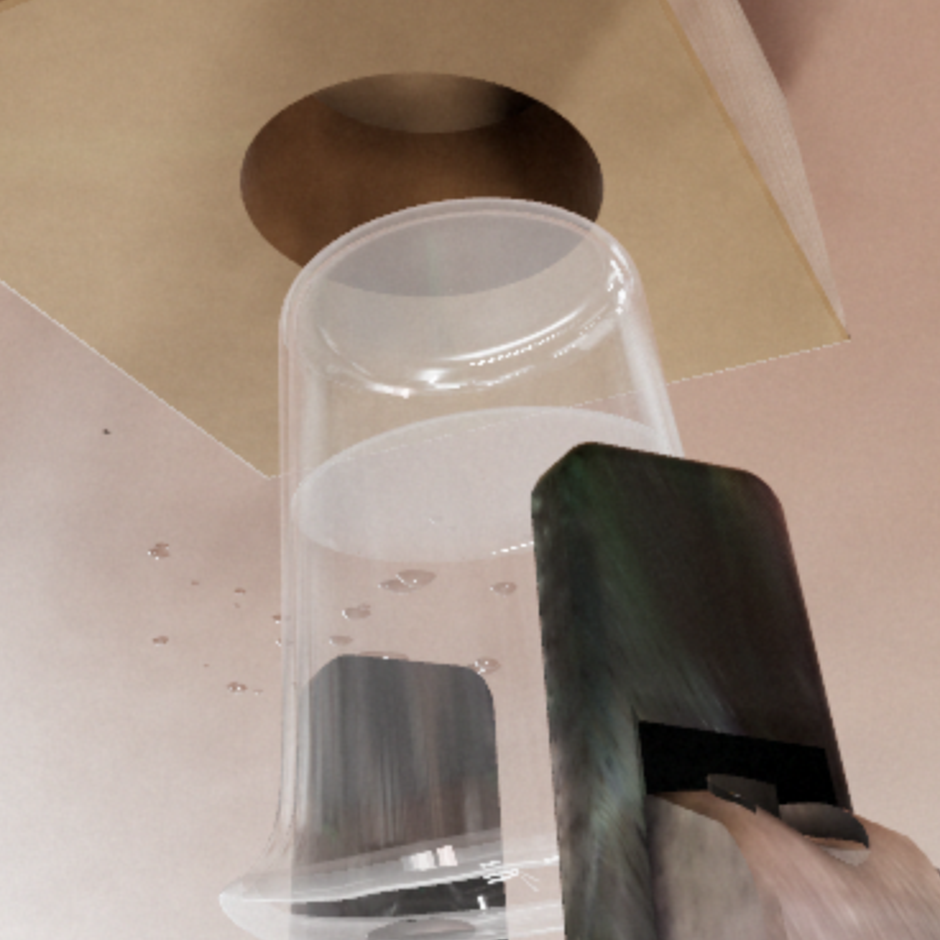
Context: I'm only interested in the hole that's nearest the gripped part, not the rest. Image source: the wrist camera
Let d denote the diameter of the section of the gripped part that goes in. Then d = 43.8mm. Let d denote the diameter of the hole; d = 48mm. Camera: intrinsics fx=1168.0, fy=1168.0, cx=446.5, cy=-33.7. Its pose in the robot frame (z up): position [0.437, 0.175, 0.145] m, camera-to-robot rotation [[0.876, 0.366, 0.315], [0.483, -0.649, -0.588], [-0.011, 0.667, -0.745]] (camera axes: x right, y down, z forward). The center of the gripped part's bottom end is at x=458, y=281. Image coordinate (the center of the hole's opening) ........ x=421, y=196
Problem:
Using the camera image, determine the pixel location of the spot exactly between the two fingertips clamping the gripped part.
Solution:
x=491, y=572
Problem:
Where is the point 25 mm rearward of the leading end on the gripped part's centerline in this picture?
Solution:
x=484, y=488
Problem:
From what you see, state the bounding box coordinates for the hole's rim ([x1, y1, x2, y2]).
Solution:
[240, 72, 602, 296]
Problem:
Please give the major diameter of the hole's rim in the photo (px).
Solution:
362
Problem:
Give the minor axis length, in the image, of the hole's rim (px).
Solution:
224
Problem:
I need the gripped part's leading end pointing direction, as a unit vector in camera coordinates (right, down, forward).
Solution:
[-0.11, -0.71, 0.70]
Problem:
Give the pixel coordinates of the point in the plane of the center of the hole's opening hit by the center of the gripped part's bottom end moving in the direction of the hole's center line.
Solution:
x=458, y=192
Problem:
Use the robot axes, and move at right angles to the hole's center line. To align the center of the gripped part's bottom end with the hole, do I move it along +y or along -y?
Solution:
-y
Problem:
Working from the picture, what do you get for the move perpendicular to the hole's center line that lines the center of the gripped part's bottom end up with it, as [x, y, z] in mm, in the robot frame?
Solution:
[-3.8, -3.1, 0.0]
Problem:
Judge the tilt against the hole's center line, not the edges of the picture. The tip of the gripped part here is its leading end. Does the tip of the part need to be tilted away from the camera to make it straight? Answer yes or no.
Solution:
yes
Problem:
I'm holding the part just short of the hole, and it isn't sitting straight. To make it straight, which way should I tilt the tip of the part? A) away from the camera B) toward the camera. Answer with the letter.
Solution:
A
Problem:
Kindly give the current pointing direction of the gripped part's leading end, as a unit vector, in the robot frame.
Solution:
[-0.13, -0.01, -0.99]
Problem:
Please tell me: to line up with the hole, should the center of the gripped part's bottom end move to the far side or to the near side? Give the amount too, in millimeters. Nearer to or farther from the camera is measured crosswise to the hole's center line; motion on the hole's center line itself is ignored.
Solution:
0.9 mm to the far side
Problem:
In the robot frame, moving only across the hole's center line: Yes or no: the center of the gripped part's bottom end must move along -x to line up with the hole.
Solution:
yes
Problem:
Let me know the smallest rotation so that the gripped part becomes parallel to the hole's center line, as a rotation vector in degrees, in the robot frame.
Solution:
[0, -8, 0]
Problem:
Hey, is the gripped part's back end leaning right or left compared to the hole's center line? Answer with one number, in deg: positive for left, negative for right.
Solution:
-7
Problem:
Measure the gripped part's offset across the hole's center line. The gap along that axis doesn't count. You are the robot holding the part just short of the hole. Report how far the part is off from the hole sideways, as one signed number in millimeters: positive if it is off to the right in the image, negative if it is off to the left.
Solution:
+4.8 mm
